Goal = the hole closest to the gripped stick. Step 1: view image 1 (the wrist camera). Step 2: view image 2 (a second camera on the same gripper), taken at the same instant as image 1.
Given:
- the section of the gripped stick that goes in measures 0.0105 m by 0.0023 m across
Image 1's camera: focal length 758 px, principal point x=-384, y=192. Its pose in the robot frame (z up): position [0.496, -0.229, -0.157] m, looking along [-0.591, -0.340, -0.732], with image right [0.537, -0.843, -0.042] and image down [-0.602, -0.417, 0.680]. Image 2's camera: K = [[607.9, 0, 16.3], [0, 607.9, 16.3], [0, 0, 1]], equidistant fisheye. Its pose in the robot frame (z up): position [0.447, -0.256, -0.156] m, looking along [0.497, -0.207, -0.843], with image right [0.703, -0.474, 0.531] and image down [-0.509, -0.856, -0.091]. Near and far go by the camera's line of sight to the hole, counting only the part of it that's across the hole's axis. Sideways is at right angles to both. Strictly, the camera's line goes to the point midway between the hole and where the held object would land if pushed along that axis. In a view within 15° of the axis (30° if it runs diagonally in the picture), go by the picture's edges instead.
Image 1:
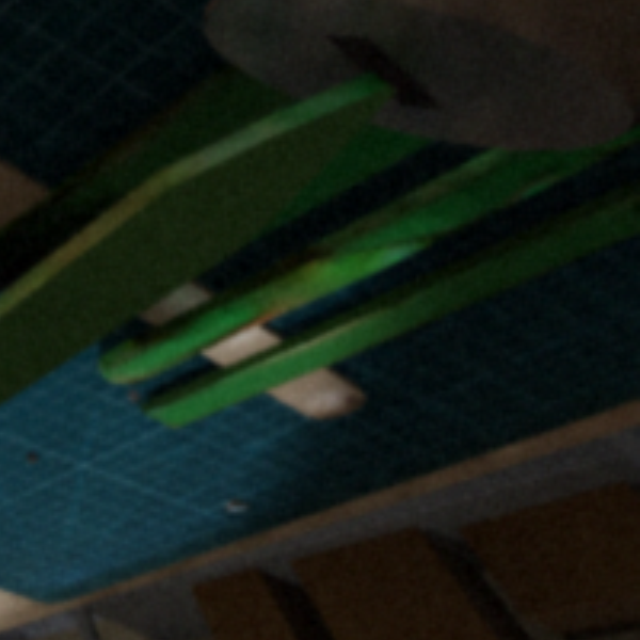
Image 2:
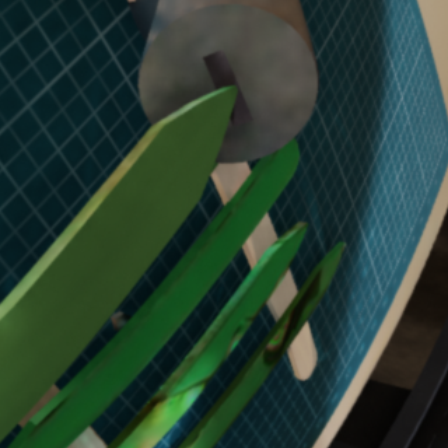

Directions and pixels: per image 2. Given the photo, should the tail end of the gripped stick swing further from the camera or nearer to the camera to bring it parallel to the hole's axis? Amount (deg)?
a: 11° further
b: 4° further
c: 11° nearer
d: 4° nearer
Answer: c

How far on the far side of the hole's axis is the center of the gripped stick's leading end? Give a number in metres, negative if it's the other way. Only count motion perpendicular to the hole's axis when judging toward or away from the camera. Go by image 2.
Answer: -0.0006

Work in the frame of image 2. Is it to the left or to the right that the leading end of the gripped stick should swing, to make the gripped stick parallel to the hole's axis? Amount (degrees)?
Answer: left, 25°
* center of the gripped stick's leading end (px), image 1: x=384, y=80
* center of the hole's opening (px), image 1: x=384, y=72
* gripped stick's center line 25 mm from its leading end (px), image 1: x=87, y=284
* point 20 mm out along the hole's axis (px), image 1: x=229, y=304
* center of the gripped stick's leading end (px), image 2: x=230, y=88
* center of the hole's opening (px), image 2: x=228, y=89
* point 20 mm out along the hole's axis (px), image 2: x=223, y=185
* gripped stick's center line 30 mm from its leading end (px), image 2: x=94, y=259
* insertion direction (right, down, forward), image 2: [0.32, -0.38, 0.87]
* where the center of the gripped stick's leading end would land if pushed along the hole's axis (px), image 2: x=231, y=85
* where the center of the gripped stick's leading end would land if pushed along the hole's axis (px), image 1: x=390, y=71

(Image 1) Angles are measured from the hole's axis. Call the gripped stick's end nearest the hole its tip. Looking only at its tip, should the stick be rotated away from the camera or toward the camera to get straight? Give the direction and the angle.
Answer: Away from the camera, 15°
